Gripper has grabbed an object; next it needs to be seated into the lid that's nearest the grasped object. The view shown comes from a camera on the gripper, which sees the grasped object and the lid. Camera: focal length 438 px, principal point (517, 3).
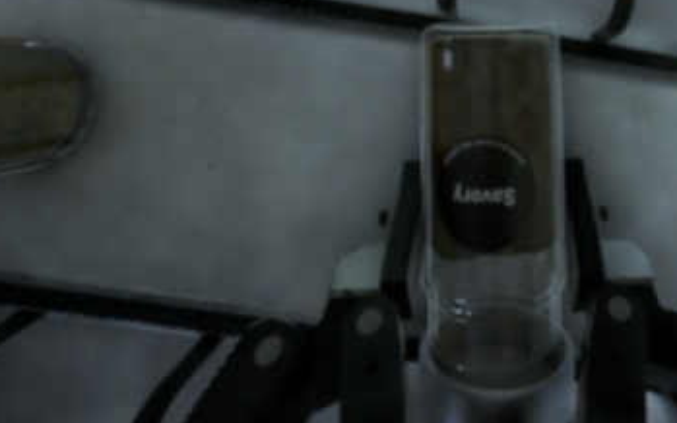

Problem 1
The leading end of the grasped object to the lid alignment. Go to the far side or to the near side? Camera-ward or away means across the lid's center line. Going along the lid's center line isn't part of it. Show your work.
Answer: Leading end at (495, 326), lid at (497, 340)
Gap along the axis ≈ 2.9 mm
Pushed straight in, it lands at (495, 337)
Its miss has a component of 3.4 px to the far side
Scale that way ≈ 2.05 px/mm
Offset = 3.4 / 2.05 = 1.7 mm
Answer: Near side
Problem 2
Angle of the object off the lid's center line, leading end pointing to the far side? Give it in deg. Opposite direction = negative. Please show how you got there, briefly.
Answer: If it were straight, the object would be seen about 63° from end-on
It's seen about 60° from end-on
Its back end leans 63 - 60 = 3° to the near side, so its leading end points to the far side
Answer: +3
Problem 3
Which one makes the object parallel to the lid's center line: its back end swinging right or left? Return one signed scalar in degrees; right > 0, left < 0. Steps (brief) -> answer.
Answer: Leading end at (495, 326)
50 mm back along its center line: (492, 152)
If it were straight, that would be at (502, 151)
The difference has a component of 9.5 px left
At about 3.2 px/mm, that's 9.5 / 3.2 = 3.0 mm
Its back end leans asin(3.0 / 50) = 3° that way, so its leading end points right
Answer: +3
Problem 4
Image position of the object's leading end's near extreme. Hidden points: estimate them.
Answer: (493, 373)
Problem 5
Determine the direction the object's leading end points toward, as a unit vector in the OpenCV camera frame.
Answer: [0.02, 0.99, -0.12]
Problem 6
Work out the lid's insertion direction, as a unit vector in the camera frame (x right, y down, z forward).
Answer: [-0.04, 0.99, -0.15]
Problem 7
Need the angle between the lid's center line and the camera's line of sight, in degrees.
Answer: 61
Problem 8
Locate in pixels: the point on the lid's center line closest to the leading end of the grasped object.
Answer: (498, 329)
